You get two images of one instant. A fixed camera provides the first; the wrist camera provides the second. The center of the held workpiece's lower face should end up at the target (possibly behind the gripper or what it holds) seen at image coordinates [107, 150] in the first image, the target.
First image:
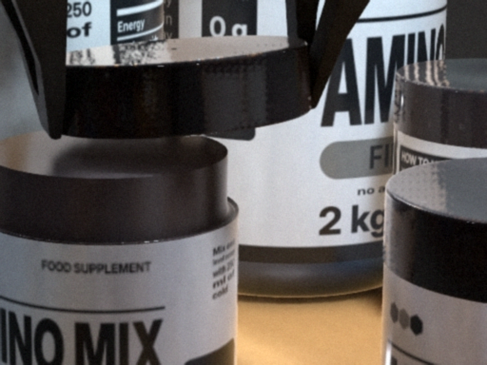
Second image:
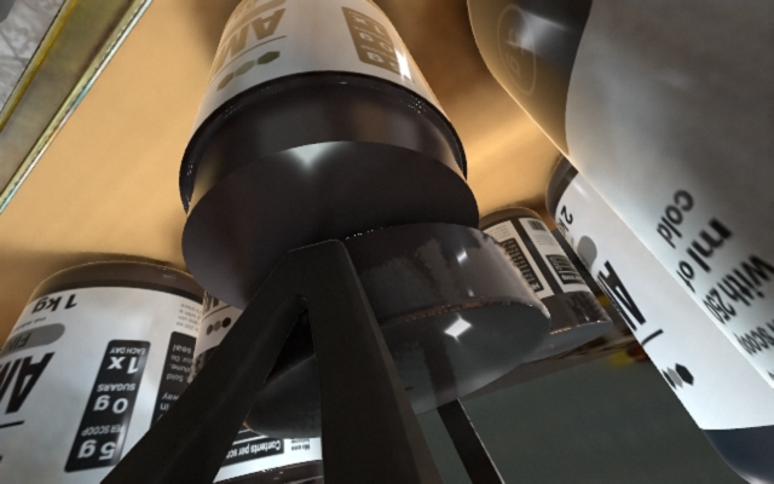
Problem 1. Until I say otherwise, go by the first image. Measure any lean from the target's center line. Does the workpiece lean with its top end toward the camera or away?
away
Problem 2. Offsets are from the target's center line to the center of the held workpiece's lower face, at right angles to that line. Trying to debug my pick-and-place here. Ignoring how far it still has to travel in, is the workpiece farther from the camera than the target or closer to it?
Farther
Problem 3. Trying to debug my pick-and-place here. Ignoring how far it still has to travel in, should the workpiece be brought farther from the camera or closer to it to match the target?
Closer
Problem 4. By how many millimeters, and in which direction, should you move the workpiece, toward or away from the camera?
10.1 mm toward the camera
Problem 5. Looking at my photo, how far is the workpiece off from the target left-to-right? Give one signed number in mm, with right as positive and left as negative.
+25.4 mm
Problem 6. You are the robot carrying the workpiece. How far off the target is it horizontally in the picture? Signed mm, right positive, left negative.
+25.4 mm
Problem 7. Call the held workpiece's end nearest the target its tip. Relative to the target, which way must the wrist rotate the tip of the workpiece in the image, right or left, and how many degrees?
Left, 5 degrees
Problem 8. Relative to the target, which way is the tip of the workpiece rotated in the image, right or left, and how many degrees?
Right, 5 degrees
